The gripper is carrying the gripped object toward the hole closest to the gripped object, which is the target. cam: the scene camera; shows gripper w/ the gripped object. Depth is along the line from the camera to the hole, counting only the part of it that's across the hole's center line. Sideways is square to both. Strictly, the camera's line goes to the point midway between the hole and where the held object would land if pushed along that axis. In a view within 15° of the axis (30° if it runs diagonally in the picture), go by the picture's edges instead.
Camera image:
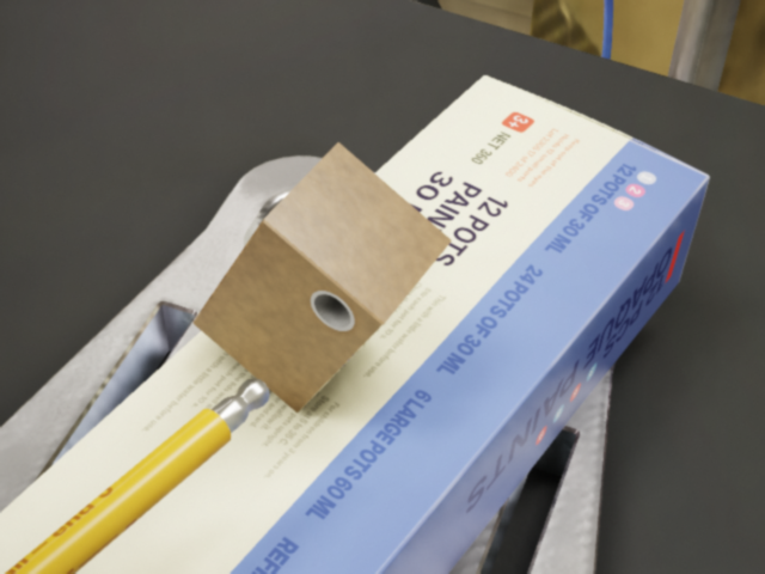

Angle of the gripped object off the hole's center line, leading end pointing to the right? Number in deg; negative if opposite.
8
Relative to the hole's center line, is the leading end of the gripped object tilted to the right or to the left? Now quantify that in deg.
8° right
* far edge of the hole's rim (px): [324, 320]
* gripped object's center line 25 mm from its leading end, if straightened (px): [181, 480]
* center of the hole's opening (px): [332, 311]
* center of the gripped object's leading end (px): [262, 386]
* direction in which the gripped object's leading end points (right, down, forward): [0.66, -0.55, 0.52]
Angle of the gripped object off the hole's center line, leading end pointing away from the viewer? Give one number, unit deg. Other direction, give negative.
-5
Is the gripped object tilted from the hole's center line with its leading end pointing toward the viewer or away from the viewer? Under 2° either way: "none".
toward
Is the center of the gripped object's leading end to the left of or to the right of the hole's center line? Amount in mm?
0.7 mm left
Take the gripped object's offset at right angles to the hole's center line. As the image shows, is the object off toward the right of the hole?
No
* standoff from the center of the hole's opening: 23.1 mm
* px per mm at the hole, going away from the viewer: 2.9
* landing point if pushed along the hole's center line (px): [328, 309]
